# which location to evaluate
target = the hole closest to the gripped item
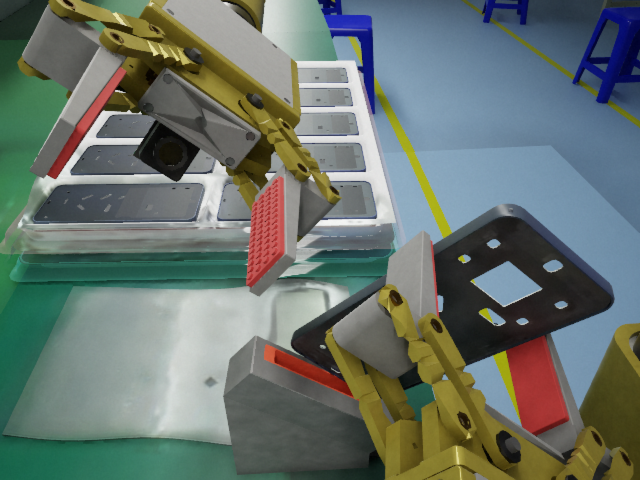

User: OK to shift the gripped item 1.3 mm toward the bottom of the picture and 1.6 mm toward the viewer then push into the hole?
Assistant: No. Tilt the gripped item's rear end 7° toward the top of the picture and 7° away from the viewer, pivoting on its leading end. Turn it 7° anticlockwise, as seen from its rear end. Then make that move, and push it straight in.
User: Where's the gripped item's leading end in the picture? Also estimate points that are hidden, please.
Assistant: [333, 369]
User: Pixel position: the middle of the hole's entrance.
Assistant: [324, 378]
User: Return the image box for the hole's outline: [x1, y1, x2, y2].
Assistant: [273, 349, 370, 404]
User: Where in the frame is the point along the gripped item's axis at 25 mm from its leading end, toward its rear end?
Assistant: [358, 356]
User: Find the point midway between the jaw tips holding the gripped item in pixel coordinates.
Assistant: [469, 283]
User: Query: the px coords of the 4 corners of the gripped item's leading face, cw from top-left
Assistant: [292, 337], [373, 388], [371, 399], [289, 348]
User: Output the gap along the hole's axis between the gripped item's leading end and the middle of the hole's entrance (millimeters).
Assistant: 8.8
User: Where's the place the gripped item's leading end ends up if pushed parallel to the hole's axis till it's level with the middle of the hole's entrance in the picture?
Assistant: [324, 375]
